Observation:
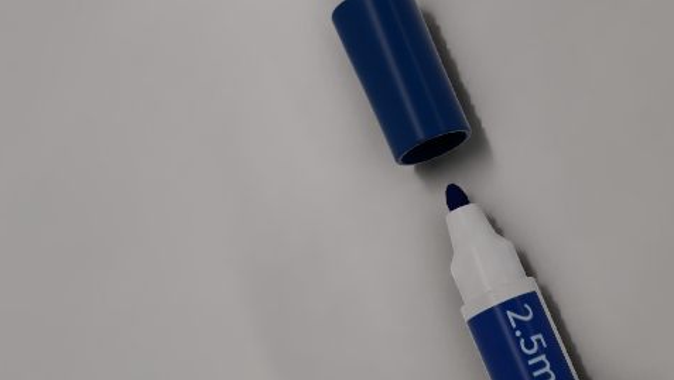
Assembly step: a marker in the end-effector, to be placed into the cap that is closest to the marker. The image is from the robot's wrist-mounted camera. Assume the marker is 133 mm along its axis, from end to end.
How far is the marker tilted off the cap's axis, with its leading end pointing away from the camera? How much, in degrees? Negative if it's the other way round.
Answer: 2
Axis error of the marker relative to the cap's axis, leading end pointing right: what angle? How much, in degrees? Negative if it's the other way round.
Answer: 0
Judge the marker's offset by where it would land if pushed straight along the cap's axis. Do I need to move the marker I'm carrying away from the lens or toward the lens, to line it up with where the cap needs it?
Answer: I need to move it toward the lens.
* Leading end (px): [449, 183]
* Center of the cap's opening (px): [434, 148]
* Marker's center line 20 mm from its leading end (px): [489, 274]
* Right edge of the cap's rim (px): [466, 134]
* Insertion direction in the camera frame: [-0.41, -0.91, 0.11]
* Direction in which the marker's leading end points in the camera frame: [-0.40, -0.90, 0.15]
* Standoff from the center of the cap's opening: 7 mm
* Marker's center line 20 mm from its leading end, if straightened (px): [489, 275]
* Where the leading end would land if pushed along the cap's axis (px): [435, 151]
